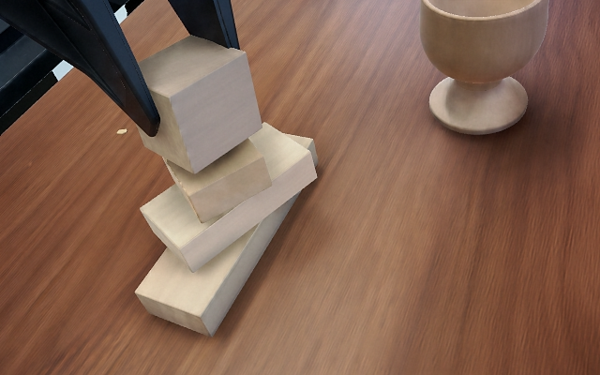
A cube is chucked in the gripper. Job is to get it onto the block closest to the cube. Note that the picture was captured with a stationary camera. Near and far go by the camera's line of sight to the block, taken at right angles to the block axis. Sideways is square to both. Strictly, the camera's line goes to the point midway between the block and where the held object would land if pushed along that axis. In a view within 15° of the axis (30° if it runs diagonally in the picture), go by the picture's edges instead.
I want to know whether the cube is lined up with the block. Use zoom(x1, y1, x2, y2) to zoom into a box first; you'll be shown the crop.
zoom(130, 20, 380, 270)
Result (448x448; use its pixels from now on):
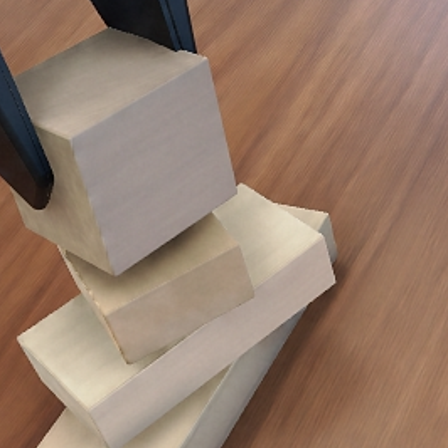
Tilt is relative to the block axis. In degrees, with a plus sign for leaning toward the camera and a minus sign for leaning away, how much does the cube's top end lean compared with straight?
-6°
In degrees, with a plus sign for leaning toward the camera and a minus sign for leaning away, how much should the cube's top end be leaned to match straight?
+6°
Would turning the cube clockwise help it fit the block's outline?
Yes.
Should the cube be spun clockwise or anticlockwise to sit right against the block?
clockwise
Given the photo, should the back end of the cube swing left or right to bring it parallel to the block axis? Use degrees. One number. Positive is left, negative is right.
4
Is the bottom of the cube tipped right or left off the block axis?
Left
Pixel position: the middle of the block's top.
(141,237)
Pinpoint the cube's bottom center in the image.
(131,211)
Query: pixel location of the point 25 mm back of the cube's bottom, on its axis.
(94,93)
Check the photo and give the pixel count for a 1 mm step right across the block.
5.2
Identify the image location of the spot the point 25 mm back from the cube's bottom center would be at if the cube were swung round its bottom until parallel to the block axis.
(87,103)
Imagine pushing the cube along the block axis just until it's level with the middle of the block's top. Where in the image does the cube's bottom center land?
(142,238)
